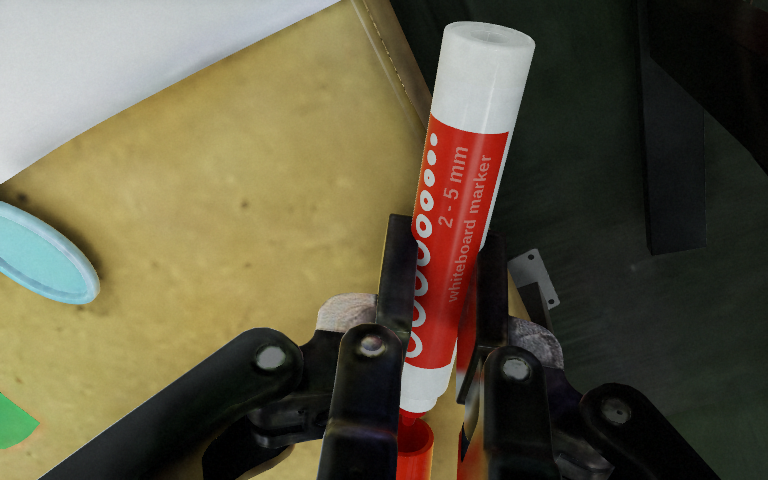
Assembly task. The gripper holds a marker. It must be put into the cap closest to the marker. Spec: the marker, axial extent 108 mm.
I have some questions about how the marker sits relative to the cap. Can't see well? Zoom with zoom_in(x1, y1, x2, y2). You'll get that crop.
zoom_in(300, 280, 500, 480)
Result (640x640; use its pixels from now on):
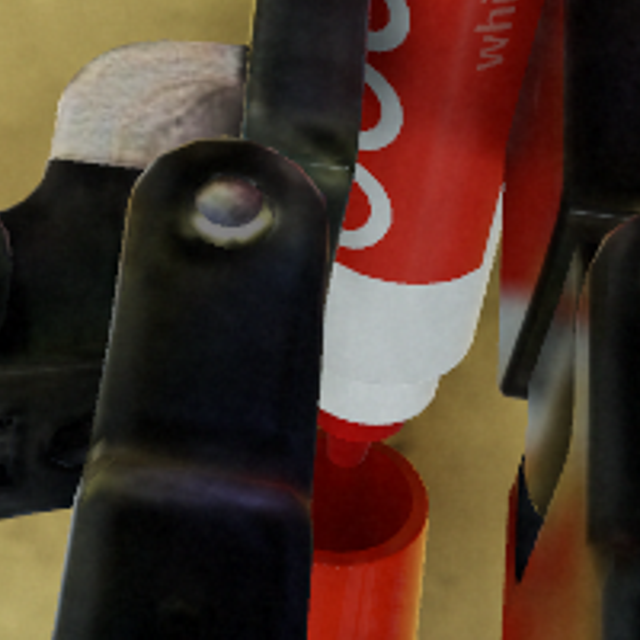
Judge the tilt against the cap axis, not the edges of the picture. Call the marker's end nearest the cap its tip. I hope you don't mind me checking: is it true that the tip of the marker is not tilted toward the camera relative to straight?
Yes
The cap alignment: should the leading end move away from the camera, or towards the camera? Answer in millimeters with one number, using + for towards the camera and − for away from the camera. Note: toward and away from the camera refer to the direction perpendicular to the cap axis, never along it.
2.2
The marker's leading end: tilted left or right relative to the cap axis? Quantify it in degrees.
4 degrees left
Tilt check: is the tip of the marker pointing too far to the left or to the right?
left
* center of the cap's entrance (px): (334, 493)
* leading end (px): (345, 453)
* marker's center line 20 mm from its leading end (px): (382, 280)
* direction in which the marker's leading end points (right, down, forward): [-0.13, 0.85, 0.51]
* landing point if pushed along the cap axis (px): (343, 476)
